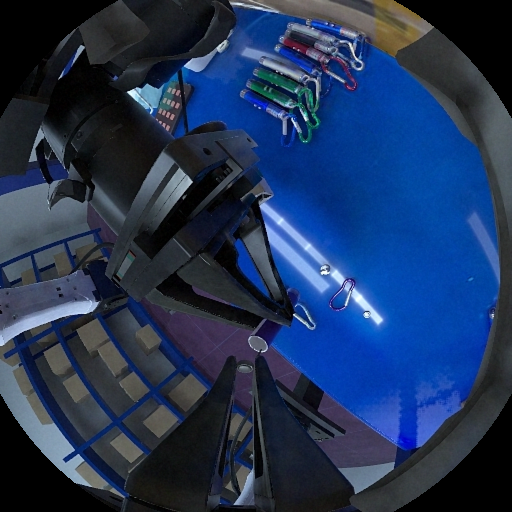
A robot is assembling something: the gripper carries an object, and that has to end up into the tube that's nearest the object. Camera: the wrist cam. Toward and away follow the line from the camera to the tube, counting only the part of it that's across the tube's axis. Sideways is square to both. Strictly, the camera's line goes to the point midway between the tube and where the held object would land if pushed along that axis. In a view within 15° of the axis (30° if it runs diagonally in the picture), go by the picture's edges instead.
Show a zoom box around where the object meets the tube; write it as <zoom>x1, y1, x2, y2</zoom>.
<zoom>210, 290, 310, 390</zoom>
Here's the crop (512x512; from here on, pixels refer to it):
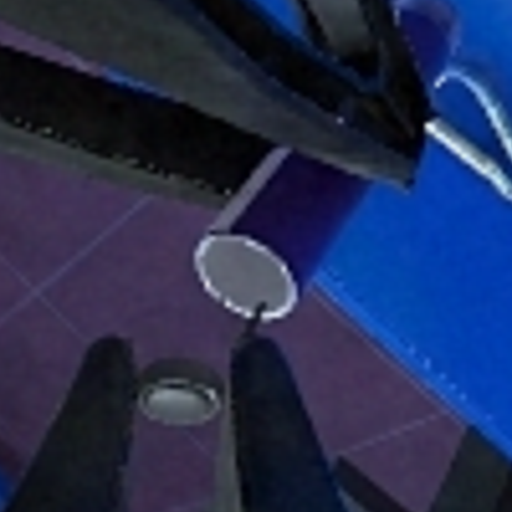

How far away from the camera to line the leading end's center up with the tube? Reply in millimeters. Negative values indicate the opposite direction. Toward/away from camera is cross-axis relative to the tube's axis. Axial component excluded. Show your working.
Leading end at (180, 380), tube at (245, 277)
Gap along the axis ≈ 13.5 mm
Pushed straight in, it lands at (242, 299)
Its miss has a component of 20.0 px away from the camera
Scale that way ≈ 5.45 px/mm
Offset = 20.0 / 5.45 = 3.7 mm
Answer: -3.7

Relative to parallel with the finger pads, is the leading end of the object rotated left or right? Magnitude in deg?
Unclear from this view: somewhere between 22 deg left and 12 deg right. I'd look again from closer, or from another side.
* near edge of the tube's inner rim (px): (264, 251)
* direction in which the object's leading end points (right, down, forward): [0.02, -0.39, 0.92]
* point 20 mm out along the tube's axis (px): (146, 401)
